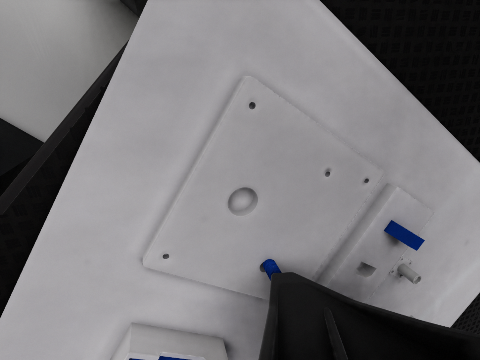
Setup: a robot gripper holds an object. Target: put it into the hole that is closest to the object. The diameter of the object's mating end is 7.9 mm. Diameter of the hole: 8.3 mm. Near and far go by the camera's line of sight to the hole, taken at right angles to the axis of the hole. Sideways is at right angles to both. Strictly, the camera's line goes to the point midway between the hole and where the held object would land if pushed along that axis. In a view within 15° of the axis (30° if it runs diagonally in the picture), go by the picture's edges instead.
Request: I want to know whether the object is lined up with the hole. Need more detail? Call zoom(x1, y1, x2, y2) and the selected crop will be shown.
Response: zoom(210, 210, 310, 310)
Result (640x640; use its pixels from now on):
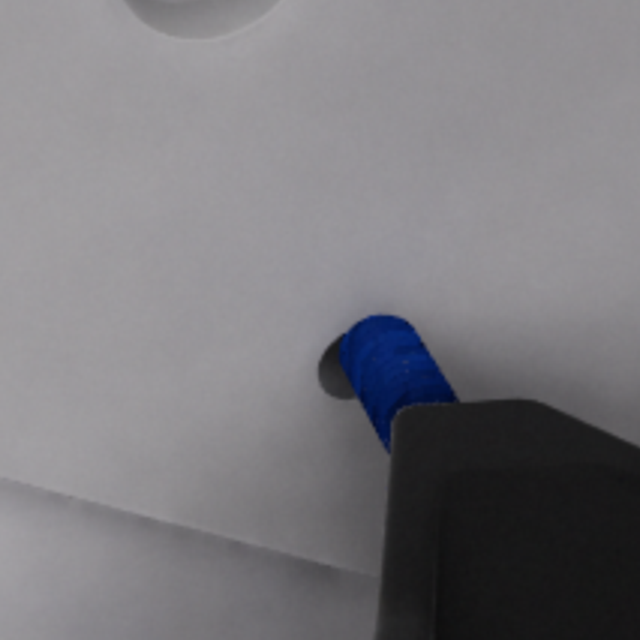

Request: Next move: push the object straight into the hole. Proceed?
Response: No. Tilt the object's rear end 8 deg away from the camera, pivoting on its leading end. Shift the object 0.0024 m left and 0.0021 m away from the camera. Then guide it straight in.

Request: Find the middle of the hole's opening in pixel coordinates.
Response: [359, 364]

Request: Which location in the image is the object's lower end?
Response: [378, 348]

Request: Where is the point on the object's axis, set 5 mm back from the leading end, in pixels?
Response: [395, 377]

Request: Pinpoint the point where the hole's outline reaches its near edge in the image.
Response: [342, 336]

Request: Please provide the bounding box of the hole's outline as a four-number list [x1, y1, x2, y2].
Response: [319, 328, 399, 399]

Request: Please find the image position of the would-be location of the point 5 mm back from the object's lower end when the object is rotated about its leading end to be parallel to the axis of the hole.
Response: [399, 382]

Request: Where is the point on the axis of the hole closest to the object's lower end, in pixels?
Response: [365, 375]

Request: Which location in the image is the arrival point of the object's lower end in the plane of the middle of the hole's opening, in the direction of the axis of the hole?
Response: [371, 337]

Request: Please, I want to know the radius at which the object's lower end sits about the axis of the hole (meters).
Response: 0.0032 m

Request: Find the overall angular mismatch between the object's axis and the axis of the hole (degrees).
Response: 8 deg
